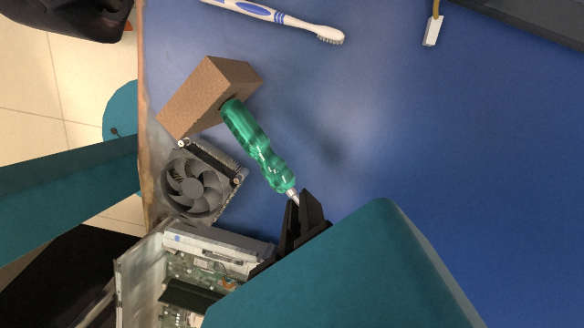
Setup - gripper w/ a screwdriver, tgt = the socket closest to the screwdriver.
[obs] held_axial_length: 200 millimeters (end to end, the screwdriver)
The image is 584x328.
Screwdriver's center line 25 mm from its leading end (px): (243, 125)
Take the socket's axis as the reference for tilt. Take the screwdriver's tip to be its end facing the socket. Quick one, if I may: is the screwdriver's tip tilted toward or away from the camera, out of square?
Away
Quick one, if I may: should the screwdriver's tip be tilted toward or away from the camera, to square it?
Toward
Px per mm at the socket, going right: 1.1
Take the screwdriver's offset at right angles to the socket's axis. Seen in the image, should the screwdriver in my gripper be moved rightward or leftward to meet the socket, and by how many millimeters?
Rightward, 2.6 mm
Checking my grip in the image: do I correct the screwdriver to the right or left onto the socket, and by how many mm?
Right, 2.6 mm
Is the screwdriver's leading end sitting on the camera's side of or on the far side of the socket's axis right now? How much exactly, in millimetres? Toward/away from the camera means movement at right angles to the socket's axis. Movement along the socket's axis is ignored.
Can't tell exactly from this view: probably between 5.0 mm to the camera's side and 13.0 mm to the far side. I'd look again from closer, or from another side.
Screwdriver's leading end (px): (227, 105)
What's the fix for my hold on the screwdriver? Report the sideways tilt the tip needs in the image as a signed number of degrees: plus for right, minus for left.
-4°
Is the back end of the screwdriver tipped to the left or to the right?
left
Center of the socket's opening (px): (228, 101)
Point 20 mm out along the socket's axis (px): (242, 117)
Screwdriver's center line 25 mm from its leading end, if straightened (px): (245, 125)
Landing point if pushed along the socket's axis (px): (226, 103)
